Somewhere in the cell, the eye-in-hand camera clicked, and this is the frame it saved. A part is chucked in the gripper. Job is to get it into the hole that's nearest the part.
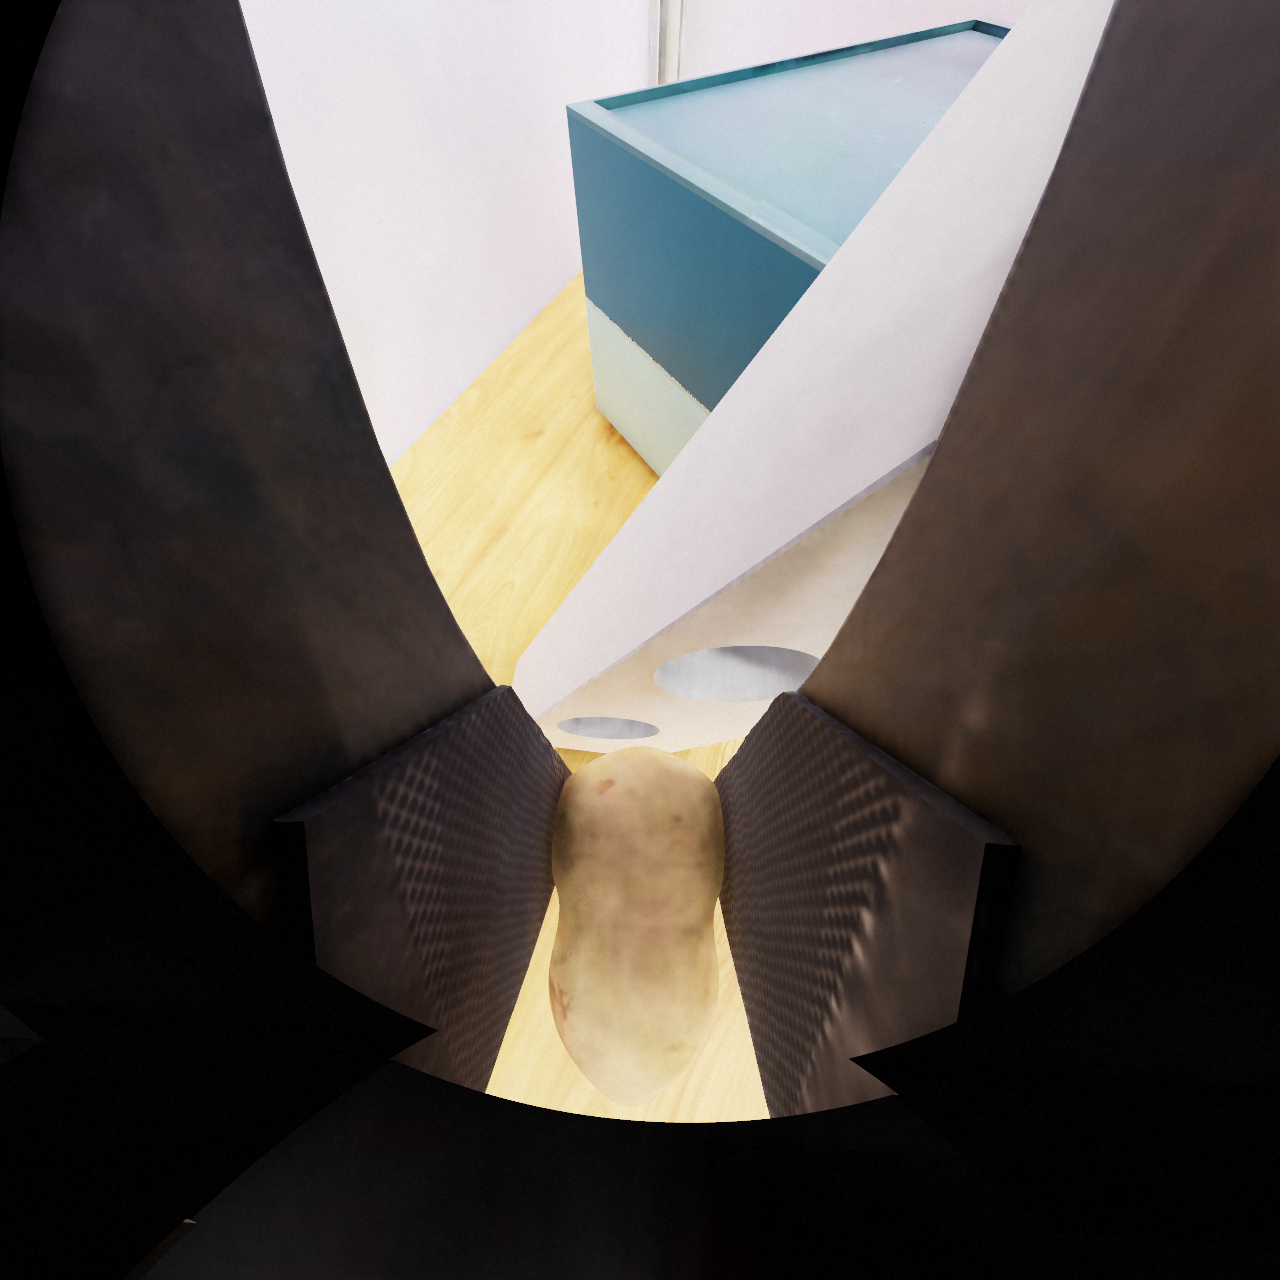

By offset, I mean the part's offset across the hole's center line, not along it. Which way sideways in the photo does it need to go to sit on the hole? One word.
right
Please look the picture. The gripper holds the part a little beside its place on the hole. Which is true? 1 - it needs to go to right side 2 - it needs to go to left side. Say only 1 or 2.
1
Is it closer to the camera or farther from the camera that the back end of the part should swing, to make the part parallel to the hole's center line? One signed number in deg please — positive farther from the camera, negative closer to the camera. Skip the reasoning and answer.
0.5
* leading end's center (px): (643, 747)
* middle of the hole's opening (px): (736, 679)
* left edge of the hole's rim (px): (653, 679)
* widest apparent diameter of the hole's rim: 174 px
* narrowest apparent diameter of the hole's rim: 56 px
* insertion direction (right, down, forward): [0.04, -0.91, 0.42]
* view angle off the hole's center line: 71.1 degrees
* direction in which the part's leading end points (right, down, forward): [0.04, -0.91, 0.42]
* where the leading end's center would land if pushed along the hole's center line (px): (645, 678)
